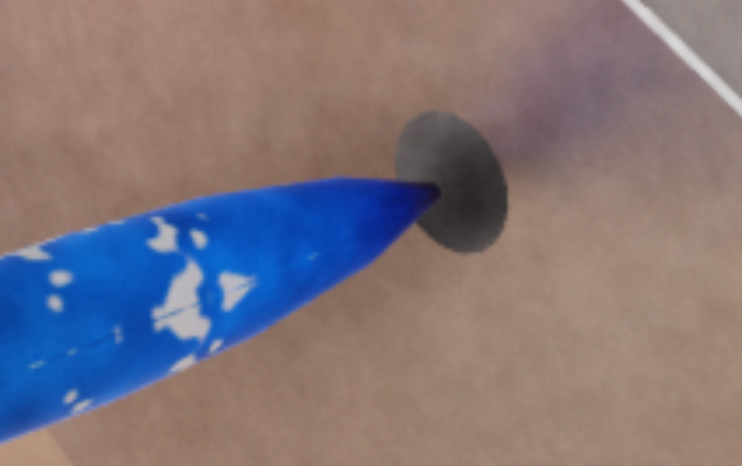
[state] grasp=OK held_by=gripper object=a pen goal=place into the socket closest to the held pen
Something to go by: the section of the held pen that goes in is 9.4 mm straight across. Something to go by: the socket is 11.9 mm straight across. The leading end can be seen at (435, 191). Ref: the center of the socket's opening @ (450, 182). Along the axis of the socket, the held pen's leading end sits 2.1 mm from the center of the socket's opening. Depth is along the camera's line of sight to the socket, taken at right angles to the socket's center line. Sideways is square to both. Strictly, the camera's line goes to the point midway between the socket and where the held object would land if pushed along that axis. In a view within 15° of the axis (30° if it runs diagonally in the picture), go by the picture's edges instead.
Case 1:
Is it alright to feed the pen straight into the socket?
Not yet. Tilt the pen's back end 4° toward the bottom of the picture and 3° to the far side, pivoting on its leading end. Then push it straight in.
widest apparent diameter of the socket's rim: 150 px
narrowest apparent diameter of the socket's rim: 102 px
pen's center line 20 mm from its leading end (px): (245, 259)
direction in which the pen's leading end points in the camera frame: [0.67, -0.18, 0.72]
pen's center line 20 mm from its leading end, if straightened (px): (246, 281)
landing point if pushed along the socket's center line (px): (452, 183)
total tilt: 5°
